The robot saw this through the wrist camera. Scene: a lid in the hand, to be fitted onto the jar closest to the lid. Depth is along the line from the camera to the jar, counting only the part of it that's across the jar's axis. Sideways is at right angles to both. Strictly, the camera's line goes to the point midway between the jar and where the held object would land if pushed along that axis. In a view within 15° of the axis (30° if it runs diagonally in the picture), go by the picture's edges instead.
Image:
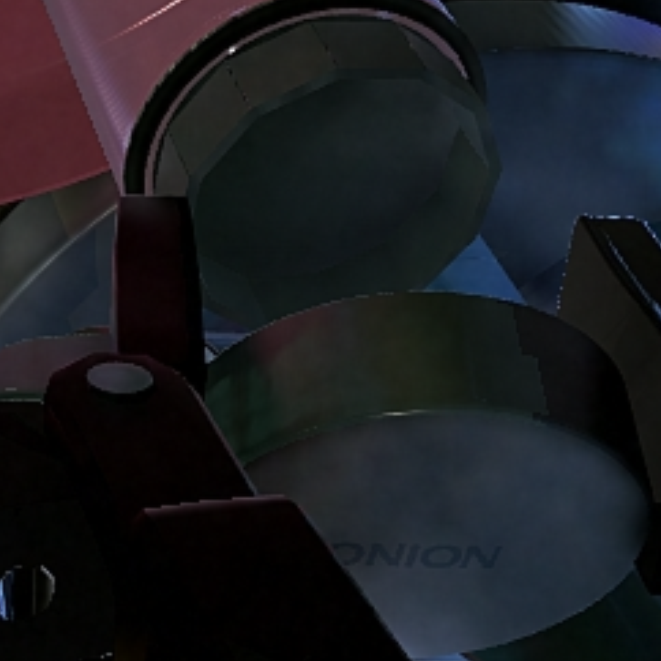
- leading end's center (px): (394, 435)
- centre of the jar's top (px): (339, 208)
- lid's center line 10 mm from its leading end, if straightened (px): (435, 514)
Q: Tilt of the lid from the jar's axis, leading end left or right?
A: right
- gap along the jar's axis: 31.0 mm
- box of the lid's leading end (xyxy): [167, 289, 627, 554]
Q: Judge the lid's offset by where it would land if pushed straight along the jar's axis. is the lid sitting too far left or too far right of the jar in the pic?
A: too far left
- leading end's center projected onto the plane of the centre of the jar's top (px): (289, 231)
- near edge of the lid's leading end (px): (318, 303)
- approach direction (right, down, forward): [-0.26, -0.64, 0.72]
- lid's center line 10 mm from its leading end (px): (406, 526)
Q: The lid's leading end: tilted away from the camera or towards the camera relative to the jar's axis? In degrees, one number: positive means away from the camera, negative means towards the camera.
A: -1
